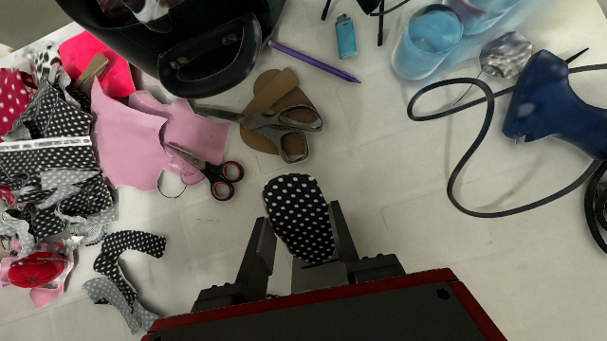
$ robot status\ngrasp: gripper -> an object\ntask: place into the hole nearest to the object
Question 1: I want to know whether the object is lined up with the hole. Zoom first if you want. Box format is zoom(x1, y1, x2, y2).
zoom(240, 150, 430, 340)
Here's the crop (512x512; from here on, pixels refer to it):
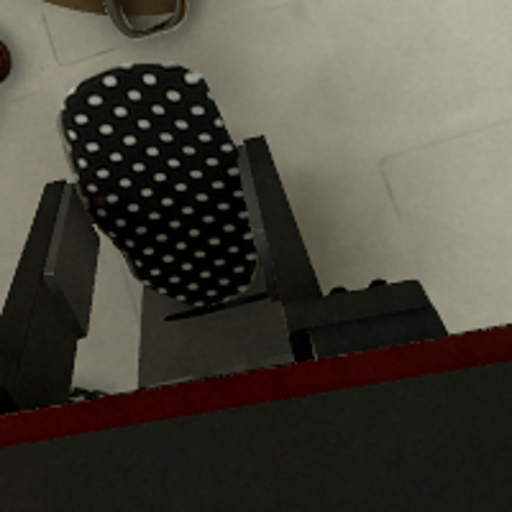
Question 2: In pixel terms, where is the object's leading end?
(212, 303)
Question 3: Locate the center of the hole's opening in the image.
(219, 306)
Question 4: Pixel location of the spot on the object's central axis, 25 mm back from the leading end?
(196, 264)
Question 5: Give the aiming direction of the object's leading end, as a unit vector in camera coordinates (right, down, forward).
[0.27, 0.81, 0.52]
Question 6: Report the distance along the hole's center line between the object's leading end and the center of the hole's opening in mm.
10.2 mm
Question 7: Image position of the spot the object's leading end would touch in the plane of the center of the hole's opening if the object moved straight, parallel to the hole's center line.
(220, 320)
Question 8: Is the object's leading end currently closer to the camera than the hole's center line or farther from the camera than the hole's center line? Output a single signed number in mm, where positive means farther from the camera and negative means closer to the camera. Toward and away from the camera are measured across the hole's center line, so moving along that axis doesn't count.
-6.1
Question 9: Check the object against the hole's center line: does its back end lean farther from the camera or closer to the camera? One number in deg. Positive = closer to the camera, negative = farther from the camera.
7.3
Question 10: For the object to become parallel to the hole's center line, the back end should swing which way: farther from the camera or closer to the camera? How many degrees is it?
7.3 degrees farther
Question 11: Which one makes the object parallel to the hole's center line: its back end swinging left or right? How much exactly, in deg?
2.2 degrees left
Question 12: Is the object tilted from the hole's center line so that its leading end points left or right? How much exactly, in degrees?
2.2 degrees left
